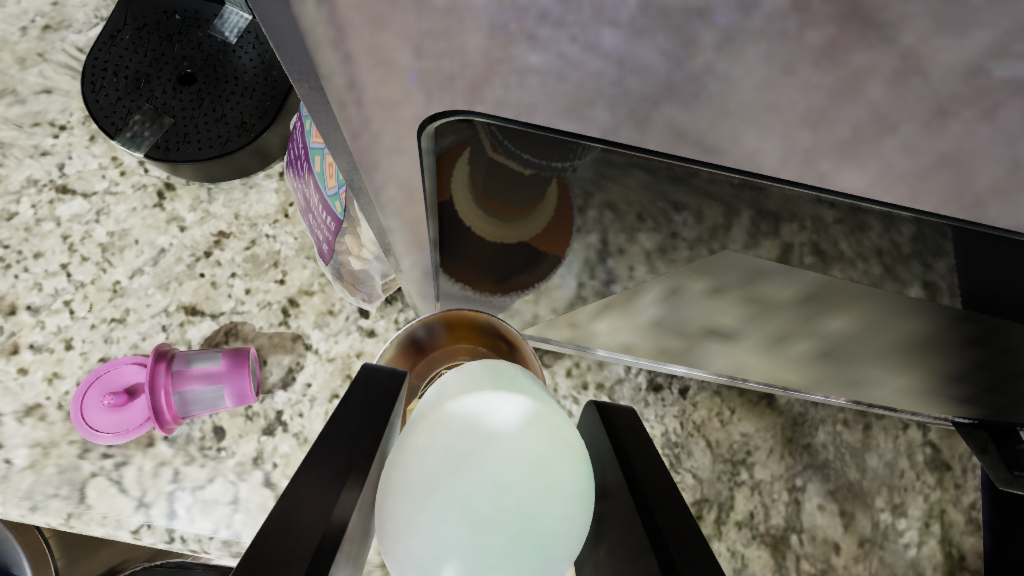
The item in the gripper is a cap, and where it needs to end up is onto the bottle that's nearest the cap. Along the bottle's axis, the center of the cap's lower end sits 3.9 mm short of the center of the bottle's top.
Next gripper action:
Swing the cap's tail end 2° right and 7° up in the image, pivoting on its leading end. Move the cap 0.0035 m left and 0.0009 m up in the image. Then guide it straight on.
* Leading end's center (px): (485, 438)
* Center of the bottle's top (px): (466, 430)
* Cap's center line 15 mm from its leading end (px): (491, 469)
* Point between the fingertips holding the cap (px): (492, 420)
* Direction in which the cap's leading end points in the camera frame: [-0.13, 0.06, 0.99]
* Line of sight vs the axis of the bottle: 10°
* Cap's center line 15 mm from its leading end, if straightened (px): (495, 455)
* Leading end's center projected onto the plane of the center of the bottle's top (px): (483, 434)
